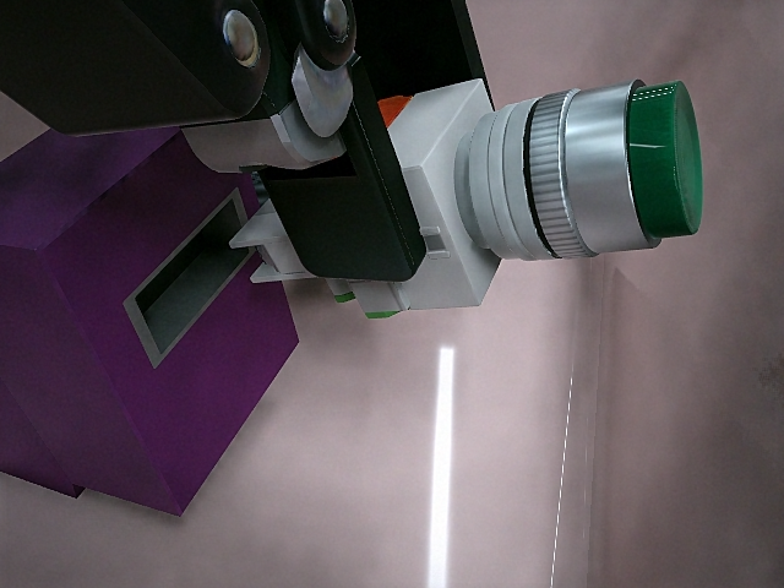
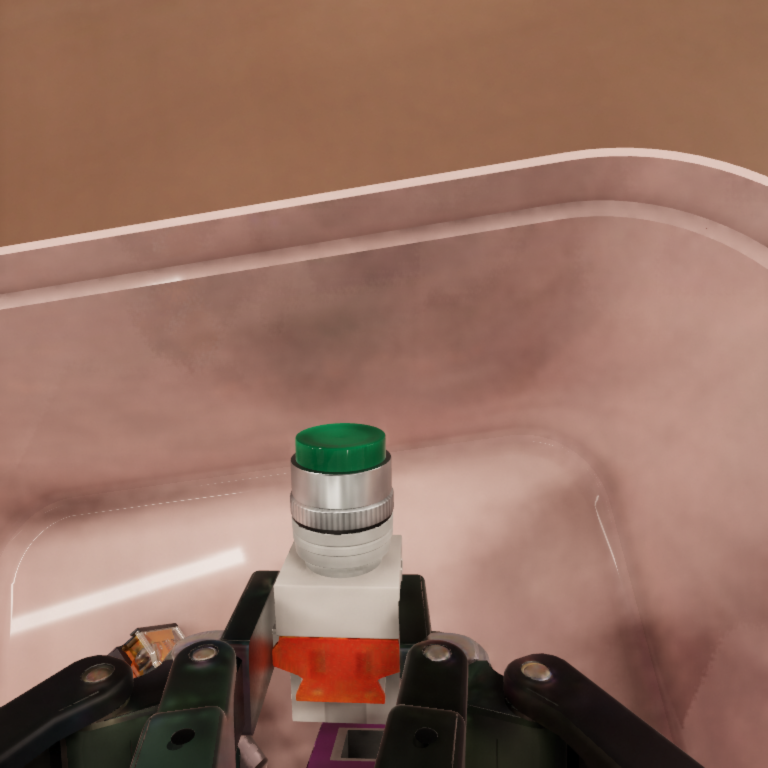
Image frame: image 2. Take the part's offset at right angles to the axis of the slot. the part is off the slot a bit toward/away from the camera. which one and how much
toward, 2 mm
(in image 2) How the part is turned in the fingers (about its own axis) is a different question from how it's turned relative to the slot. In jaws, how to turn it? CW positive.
-3°
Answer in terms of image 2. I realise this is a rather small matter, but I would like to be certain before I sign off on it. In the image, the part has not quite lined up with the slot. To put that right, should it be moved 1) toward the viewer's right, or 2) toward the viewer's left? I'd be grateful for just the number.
1
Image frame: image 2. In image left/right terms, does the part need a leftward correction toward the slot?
No
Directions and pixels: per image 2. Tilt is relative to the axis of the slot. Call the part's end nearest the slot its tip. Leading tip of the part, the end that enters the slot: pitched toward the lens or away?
Away
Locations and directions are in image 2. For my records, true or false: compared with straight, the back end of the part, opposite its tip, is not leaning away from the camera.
True
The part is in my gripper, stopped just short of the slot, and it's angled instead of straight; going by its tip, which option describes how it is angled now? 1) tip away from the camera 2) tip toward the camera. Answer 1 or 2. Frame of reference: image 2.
1
